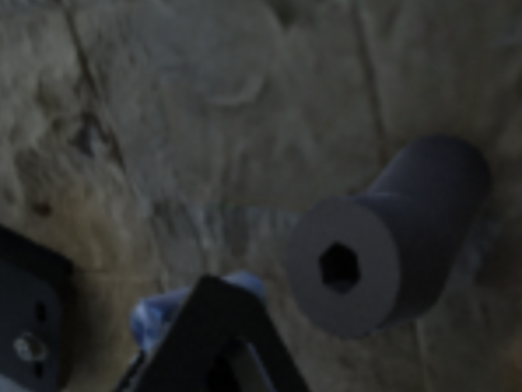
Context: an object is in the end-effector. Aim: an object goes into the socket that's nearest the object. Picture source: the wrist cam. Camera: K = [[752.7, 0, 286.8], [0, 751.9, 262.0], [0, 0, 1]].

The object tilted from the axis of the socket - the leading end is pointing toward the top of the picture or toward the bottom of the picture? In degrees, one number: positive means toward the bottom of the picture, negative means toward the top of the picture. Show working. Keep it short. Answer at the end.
Leading end at [250, 295]
20 mm back along its center line: [183, 317]
If it were straight, that would be at [181, 310]
The difference has a component of 7.3 px toward the bottom of the picture
At about 5.04 px/mm, that's 7.3 / 5.04 = 1.4 mm
Its tail end leans asin(1.4 / 20) = 4° that way, so its leading end points toward the top of the picture
Answer: -4

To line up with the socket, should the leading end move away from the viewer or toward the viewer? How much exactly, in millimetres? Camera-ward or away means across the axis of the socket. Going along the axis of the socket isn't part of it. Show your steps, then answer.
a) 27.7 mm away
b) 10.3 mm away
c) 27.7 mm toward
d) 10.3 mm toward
Leading end at [250, 295], socket at [339, 268]
Gap along the axis ≈ 19.4 mm
Pushed straight in, it lands at [307, 283]
Its miss has a component of 34.3 px away from the viewer
Scale that way ≈ 3.34 px/mm
Offset = 34.3 / 3.34 = 10.3 mm
Answer: d

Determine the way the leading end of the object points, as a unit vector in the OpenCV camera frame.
[0.63, -0.18, 0.76]
